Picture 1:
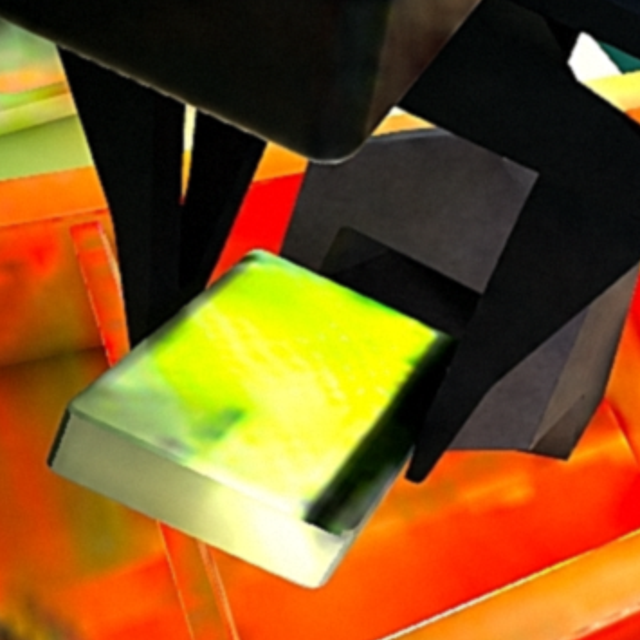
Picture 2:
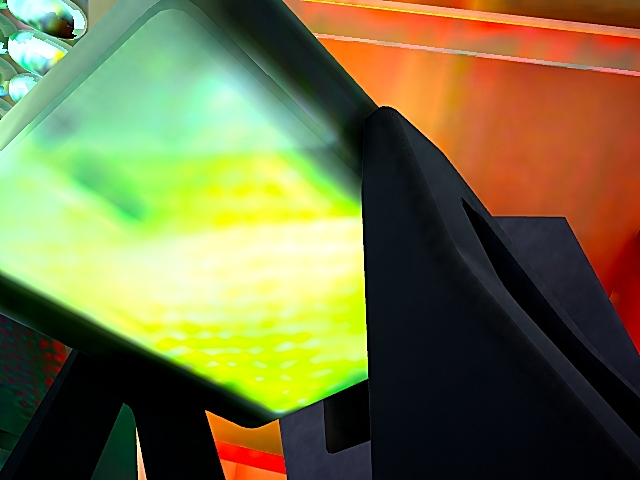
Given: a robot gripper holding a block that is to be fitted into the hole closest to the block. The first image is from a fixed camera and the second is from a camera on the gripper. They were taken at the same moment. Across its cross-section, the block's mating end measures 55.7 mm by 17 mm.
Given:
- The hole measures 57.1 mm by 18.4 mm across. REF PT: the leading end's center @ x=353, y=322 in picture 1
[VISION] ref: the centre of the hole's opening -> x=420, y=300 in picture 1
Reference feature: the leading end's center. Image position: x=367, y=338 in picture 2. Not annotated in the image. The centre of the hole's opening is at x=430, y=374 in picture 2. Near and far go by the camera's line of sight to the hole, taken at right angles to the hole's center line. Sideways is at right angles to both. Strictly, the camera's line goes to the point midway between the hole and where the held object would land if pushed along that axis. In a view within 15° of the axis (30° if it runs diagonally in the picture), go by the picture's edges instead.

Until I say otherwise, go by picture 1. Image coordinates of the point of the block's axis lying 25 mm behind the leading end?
x=299, y=381
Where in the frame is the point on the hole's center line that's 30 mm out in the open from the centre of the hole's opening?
x=360, y=332
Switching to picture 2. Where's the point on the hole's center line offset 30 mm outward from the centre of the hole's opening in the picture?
x=371, y=328
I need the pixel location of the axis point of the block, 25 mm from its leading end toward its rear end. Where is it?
x=270, y=267
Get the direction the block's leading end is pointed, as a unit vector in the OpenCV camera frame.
[0.63, 0.52, 0.58]
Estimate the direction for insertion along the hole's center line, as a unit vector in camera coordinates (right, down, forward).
[0.49, 0.45, 0.75]
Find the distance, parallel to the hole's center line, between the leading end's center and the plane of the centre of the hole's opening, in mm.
34.5 mm
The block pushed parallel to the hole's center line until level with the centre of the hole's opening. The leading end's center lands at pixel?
x=436, y=390
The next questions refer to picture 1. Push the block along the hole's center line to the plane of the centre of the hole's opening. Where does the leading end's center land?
x=423, y=286
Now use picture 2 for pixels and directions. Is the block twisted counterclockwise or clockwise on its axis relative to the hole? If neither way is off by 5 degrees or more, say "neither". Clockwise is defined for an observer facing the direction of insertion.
neither
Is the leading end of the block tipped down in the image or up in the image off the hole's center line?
down
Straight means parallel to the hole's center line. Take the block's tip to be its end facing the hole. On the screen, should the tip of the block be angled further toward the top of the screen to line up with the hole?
Yes
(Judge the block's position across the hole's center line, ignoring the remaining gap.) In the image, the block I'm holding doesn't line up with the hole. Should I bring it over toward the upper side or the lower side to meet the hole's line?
upper
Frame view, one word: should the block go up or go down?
up
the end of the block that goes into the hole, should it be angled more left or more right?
left
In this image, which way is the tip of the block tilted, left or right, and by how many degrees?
Right, 10 degrees
